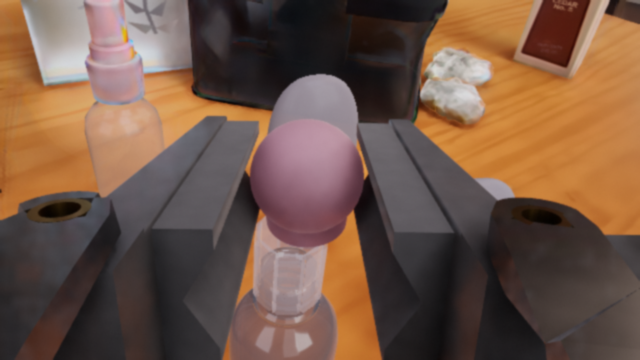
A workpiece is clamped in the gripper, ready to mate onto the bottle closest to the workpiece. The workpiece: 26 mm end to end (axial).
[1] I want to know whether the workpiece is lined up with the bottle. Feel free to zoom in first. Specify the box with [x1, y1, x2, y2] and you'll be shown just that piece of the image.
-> [180, 70, 410, 300]
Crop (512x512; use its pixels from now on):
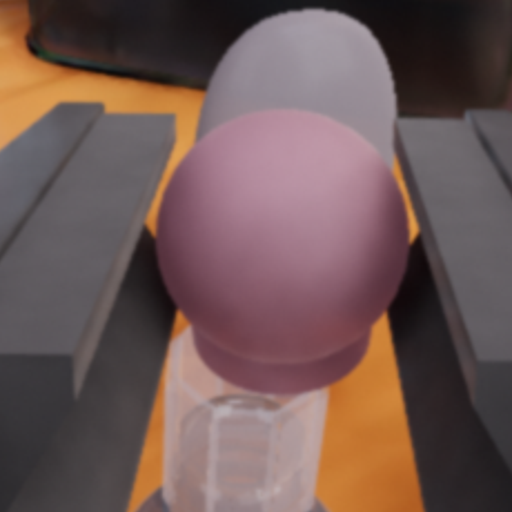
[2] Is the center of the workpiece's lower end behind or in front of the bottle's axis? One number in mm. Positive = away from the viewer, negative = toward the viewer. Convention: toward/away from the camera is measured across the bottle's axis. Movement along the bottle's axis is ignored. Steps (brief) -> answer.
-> Bottom at (281, 330), bottle at (248, 360)
Gap along the axis ≈ 3.7 mm
Pushed straight on, it lands at (279, 355)
Its miss has a component of 7.1 px away from the viewer
Scale that way ≈ 6.31 px/mm
Offset = 7.1 / 6.31 = 1.1 mm
Answer: 1.1
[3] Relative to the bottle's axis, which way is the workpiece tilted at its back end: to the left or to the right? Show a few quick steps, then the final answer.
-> Bottom at (281, 330)
20 mm back along its center line: (283, 179)
If it were straight, that would be at (297, 177)
The difference has a component of 13.1 px to the left
At about 10.36 px/mm, that's 13.1 / 10.36 = 1.3 mm
Its back end leans asin(1.3 / 20) = 4° that way, so its bottom points to the right
Answer: left
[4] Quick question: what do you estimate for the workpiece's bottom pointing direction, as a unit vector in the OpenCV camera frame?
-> [-0.03, 0.78, 0.63]
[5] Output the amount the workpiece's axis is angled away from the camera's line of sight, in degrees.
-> 46 degrees
